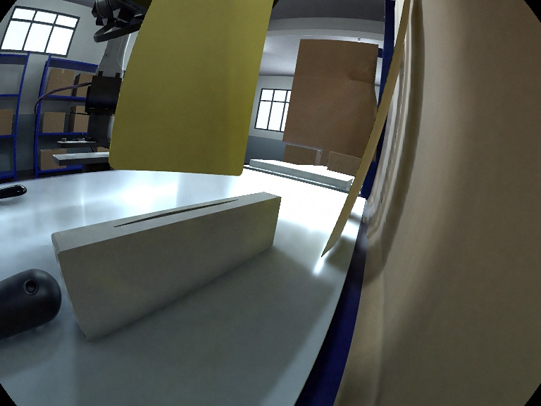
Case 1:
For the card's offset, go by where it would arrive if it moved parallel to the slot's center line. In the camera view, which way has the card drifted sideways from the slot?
To the left

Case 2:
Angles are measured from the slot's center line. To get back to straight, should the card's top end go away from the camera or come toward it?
Toward

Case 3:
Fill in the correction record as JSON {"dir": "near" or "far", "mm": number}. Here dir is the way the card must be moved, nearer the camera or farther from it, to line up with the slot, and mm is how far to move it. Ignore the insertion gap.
{"dir": "far", "mm": 4.1}

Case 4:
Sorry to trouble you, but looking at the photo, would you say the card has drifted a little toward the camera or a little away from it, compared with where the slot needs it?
toward
